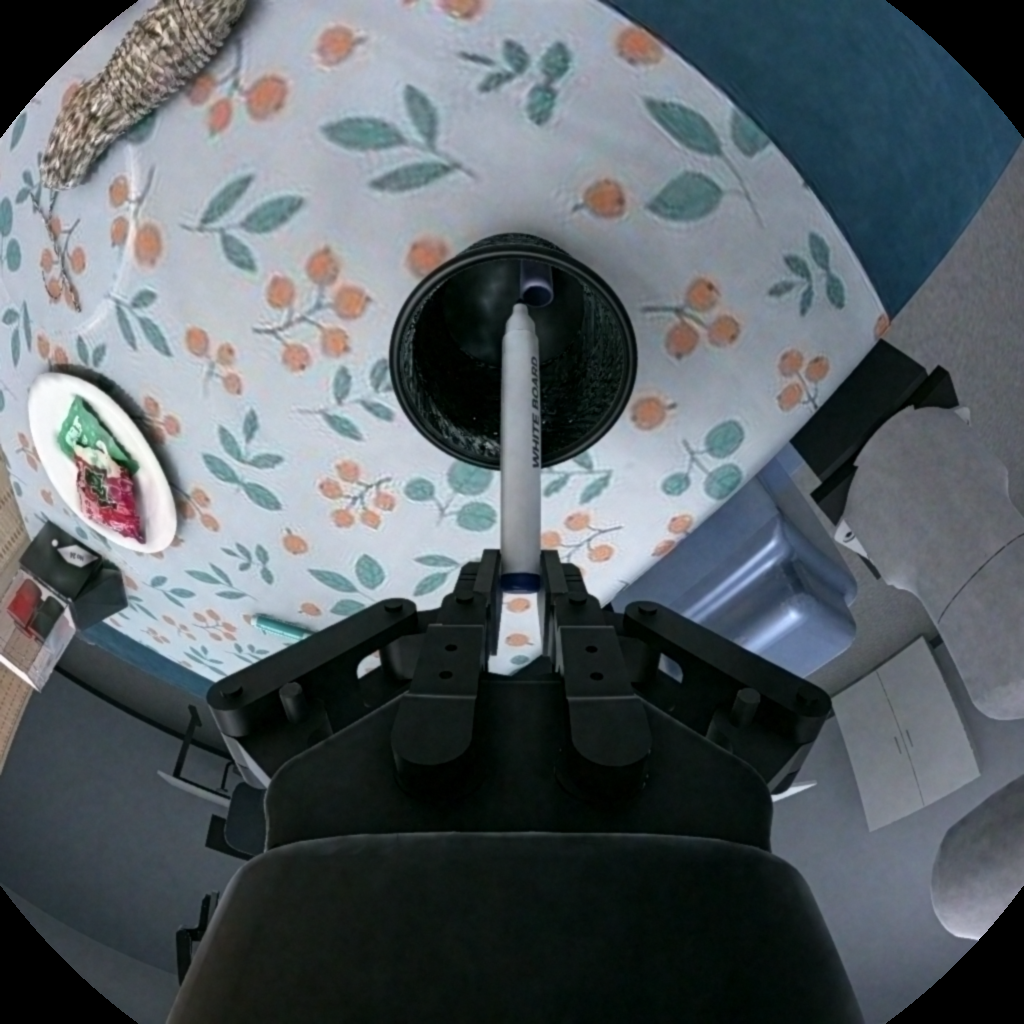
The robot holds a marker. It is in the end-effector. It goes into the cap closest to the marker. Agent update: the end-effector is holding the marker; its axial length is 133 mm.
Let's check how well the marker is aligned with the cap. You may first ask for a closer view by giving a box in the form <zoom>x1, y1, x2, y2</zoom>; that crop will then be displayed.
<zoom>470, 250, 580, 360</zoom>
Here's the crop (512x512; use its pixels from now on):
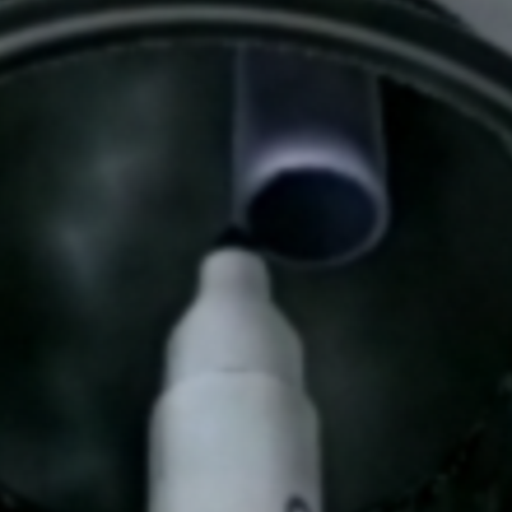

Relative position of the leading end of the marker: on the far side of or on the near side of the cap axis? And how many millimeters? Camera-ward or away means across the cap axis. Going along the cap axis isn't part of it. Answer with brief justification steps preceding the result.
Leading end at [233, 230], cap at [311, 217]
Gap along the axis ≈ 6.0 mm
Pushed straight in, it lands at [233, 190]
Its miss has a component of 28.0 px to the near side
Scale that way ≈ 6.66 px/mm
Offset = 28.0 / 6.66 = 4.2 mm
So: near side, 4.2 mm

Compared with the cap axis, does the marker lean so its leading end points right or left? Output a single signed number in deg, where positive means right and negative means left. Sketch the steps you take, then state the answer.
Leading end at [233, 230]
30 mm back along its center line: [234, 454]
If it were straight, that would be at [233, 457]
The difference has a component of 0.8 px right
At about 10.86 px/mm, that's 0.8 / 10.86 = 0.1 mm
Its tail end leans asin(0.1 / 30) = 0° that way
So: 0

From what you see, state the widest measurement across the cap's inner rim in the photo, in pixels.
130 px

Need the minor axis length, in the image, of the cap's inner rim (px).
88 px

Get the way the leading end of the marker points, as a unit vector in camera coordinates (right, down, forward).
[0.01, -0.95, 0.31]
